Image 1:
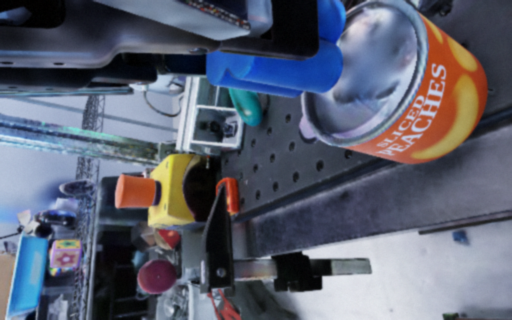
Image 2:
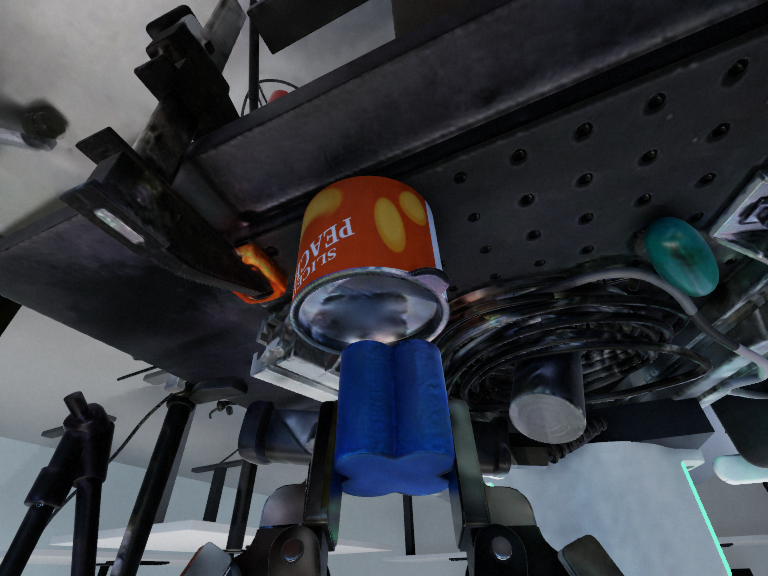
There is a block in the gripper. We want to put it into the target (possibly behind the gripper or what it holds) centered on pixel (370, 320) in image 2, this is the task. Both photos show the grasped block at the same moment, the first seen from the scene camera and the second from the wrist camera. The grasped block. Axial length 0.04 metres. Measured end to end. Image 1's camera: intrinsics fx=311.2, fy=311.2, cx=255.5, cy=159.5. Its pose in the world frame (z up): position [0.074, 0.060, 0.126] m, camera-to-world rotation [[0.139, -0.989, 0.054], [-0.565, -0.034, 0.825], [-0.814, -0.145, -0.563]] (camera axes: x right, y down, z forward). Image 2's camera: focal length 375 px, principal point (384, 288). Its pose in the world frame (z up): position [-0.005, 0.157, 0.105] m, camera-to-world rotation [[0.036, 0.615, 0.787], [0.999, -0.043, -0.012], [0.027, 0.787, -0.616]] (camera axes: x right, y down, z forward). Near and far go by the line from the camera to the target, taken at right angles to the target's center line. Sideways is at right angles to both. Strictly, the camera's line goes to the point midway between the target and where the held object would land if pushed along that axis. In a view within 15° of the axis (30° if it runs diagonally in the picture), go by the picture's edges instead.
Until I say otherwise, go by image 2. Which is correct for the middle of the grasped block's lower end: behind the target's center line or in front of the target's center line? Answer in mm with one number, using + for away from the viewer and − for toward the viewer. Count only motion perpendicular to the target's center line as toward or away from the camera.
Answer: 4.8

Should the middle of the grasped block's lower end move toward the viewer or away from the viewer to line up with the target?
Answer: toward

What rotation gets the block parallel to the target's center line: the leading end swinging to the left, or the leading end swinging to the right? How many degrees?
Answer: 0°

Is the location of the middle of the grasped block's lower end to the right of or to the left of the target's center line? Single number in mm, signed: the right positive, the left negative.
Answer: 7.5

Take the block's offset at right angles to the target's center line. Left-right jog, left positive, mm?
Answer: 7.5 mm

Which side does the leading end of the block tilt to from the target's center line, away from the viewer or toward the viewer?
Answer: away

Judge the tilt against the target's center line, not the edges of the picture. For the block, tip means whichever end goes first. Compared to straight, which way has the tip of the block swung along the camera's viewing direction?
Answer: Away from the camera
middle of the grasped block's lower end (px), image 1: (310, 51)
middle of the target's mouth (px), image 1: (352, 73)
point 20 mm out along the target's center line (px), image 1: (320, 58)
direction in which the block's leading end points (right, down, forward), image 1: [0.82, 0.00, 0.57]
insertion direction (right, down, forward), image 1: [0.81, 0.14, 0.56]
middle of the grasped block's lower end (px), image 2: (390, 368)
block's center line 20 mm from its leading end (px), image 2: (392, 417)
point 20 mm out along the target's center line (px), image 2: (370, 365)
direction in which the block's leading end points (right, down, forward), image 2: [-0.02, -0.69, 0.72]
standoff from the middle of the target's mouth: 19.1 mm
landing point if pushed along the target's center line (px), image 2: (388, 326)
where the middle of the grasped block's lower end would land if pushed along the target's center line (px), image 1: (340, 66)

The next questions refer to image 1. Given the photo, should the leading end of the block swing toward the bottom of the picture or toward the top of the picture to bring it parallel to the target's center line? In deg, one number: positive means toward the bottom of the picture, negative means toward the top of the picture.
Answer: 7

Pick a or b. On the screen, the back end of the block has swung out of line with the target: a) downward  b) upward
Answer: a
